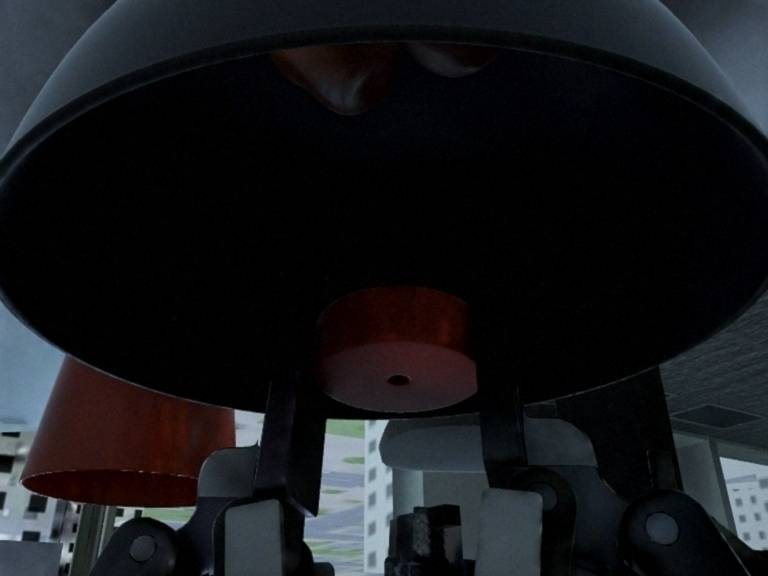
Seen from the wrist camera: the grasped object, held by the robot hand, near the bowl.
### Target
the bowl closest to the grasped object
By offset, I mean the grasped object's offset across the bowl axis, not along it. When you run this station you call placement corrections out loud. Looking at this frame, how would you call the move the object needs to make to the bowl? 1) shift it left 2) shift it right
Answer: 1
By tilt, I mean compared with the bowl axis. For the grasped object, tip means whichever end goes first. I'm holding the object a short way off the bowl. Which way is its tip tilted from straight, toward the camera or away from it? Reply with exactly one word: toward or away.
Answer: away
